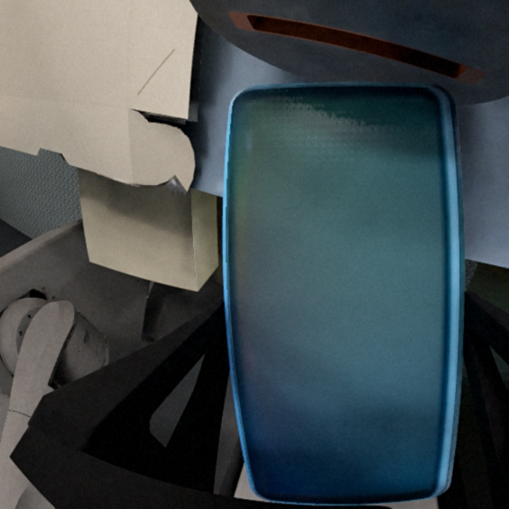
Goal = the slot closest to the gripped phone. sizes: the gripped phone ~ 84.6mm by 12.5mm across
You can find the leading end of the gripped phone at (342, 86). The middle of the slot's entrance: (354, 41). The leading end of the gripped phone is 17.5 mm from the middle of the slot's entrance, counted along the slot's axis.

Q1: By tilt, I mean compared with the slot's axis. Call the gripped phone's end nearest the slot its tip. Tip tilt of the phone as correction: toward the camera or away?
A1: As correction, the tip should be tilted 9.2° toward the camera.
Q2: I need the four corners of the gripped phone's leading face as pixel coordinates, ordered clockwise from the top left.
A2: (241, 84), (444, 82), (436, 95), (249, 97)
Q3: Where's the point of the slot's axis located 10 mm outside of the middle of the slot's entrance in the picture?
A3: (347, 64)
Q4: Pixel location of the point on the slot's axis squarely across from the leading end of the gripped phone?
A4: (342, 82)
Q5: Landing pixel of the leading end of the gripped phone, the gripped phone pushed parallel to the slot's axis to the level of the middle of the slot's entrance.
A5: (354, 47)
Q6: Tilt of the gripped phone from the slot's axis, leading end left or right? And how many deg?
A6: Left, 14.1°
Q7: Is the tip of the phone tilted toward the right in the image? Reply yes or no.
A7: no
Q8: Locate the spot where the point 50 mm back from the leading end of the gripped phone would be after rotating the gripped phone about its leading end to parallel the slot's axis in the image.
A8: (308, 215)
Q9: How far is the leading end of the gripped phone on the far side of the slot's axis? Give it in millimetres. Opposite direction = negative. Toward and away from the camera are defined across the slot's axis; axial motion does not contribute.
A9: +5
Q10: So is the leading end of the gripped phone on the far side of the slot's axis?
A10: Yes
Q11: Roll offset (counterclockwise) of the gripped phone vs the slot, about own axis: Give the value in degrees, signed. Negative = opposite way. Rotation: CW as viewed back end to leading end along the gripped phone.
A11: +1.2
